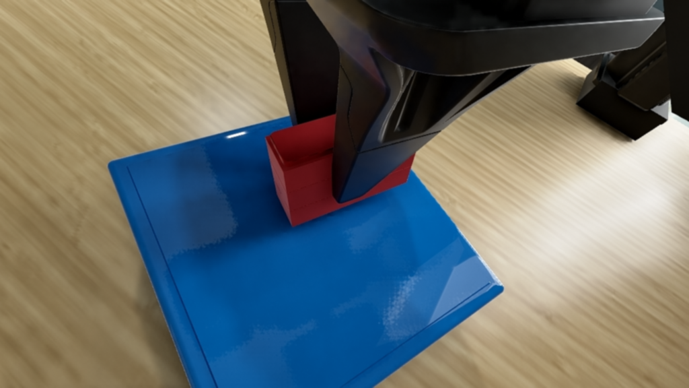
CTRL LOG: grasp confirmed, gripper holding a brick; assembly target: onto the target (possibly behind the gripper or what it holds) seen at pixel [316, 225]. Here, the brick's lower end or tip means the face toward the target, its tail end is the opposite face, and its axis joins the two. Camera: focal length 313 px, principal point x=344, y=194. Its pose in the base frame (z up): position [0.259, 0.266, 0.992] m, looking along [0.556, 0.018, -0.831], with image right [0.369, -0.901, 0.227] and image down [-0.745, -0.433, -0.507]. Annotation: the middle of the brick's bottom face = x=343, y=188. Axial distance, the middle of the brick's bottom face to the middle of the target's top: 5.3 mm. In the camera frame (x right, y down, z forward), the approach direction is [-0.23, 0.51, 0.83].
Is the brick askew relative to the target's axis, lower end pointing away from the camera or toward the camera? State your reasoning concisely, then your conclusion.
Lower end at x=343, y=188
10 mm back along its center line: x=344, y=170
If it were straight, that would be at x=349, y=173
The difference has a component of 1.0 px away from the camera
At about 2.22 px/mm, that's 1.0 / 2.22 = 0.5 mm
Its tail end leans asin(0.5 / 10) = 3° that way, so its lower end points toward the camera
=> Toward
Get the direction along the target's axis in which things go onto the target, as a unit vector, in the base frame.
[0.00, 0.00, -1.00]
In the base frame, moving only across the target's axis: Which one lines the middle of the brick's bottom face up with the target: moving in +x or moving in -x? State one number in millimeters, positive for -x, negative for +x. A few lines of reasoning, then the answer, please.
Move right ≈ -4.3 mm, along [0.08, -1.00, 0.00]
Move away from the camera ≈ -16.5 mm, along [1.00, 0.08, 0.00]
x: -4.3 × 0.08 + -16.5 × 1.0 = -16.8 mm
=> 16.8
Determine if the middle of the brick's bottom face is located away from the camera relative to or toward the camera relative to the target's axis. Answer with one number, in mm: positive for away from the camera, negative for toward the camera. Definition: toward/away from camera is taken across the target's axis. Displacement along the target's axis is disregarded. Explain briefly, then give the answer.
Lower end at x=343, y=188, target at x=316, y=225
Gap along the axis ≈ 5.3 mm
Pushed straight on, it lands at x=340, y=195
Its miss has a component of 37.4 px away from the camera
Scale that way ≈ 2.27 px/mm
Offset = 37.4 / 2.27 = 16.5 mm
=> 16.5
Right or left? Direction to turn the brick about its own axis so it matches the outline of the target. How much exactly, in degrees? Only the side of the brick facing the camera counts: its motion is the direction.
Right, 5°
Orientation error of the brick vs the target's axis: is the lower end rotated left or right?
Right
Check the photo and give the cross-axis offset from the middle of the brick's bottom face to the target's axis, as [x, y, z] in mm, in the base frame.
[-16.8, 3.0, 0.0]
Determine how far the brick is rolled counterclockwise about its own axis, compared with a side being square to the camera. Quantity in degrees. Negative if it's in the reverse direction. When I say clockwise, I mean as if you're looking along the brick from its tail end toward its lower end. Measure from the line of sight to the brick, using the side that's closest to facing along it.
30
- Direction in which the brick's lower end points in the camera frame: [-0.04, 0.61, 0.79]
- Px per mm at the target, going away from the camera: 2.5
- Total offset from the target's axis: 17.1 mm
